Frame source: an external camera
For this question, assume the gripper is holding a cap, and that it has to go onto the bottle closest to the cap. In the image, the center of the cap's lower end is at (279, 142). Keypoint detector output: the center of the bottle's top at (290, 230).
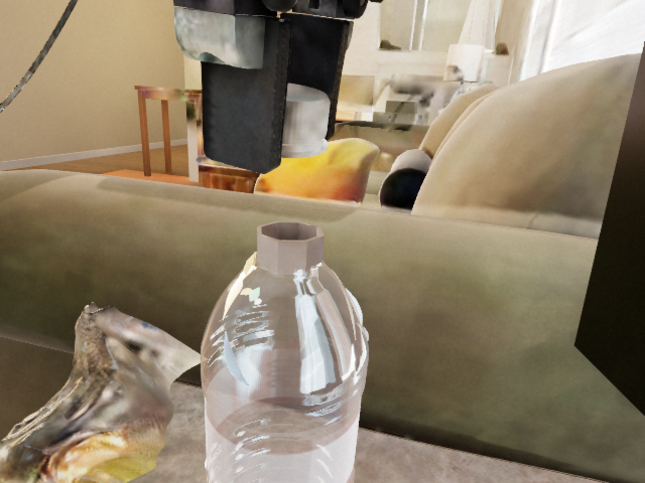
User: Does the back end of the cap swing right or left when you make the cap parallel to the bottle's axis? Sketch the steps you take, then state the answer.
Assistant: Lower end at (279, 142)
10 mm back along its center line: (281, 109)
If it were straight, that would be at (280, 108)
The difference has a component of 1.5 px right
At about 3.3 px/mm, that's 1.5 / 3.3 = 0.5 mm
Its back end leans asin(0.5 / 10) = 3° that way, so its lower end points left
Answer: Left
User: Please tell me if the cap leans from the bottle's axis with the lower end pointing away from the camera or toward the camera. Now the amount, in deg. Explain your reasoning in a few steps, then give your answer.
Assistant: If it were straight, the cap would be seen about 84° from end-on
It's seen about 73° from end-on
Its back end leans 84 - 73 = 11° toward the camera, so its lower end points away from the camera
Answer: Away, 11°
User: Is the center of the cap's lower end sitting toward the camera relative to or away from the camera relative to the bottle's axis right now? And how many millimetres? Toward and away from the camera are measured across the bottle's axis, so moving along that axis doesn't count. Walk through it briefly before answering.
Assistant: Lower end at (279, 142), bottle at (290, 230)
Gap along the axis ≈ 30.7 mm
Pushed straight on, it lands at (276, 234)
Its miss has a component of 4.2 px toward the camera
Scale that way ≈ 0.9 px/mm
Offset = 4.2 / 0.9 = 4.7 mm
Answer: Toward, 4.7 mm
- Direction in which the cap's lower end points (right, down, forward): [-0.12, 0.86, 0.50]
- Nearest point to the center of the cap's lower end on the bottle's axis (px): (293, 141)
